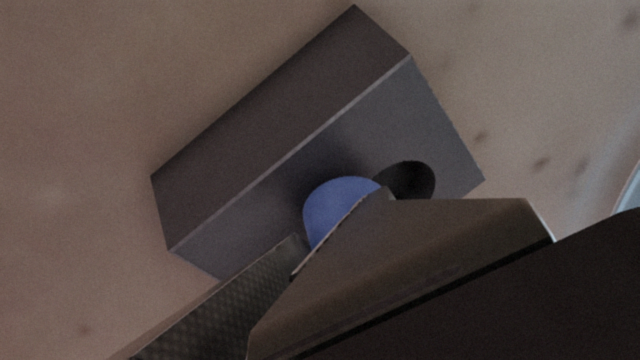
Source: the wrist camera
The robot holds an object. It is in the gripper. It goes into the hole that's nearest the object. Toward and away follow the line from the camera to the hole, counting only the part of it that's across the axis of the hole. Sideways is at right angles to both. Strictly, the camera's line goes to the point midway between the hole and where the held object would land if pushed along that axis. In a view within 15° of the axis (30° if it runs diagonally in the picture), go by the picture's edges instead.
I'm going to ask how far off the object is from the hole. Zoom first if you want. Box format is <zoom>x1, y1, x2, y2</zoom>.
<zoom>180, 0, 500, 320</zoom>
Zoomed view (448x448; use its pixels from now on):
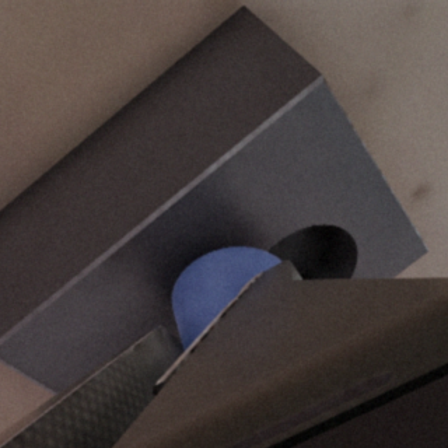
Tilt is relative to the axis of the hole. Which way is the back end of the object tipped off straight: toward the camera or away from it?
The back end is tipped toward the camera.
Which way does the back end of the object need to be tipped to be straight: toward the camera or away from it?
The back end needs to be tipped away from the camera.
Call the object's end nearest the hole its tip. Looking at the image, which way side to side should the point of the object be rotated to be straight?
Left
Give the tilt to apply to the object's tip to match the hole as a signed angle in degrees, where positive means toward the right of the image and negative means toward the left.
-12°
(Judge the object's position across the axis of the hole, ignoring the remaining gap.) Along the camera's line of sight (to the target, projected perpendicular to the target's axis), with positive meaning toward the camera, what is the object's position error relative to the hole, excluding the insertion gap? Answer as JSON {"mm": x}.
{"mm": 11.2}
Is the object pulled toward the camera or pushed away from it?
pulled
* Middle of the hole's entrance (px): [304, 274]
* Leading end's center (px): [233, 295]
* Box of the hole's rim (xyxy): [248, 224, 357, 320]
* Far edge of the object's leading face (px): [259, 333]
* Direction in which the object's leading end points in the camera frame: [-0.10, -0.60, 0.79]
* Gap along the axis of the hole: 0.0047 m
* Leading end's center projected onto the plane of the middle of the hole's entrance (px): [221, 277]
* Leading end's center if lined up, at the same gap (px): [316, 291]
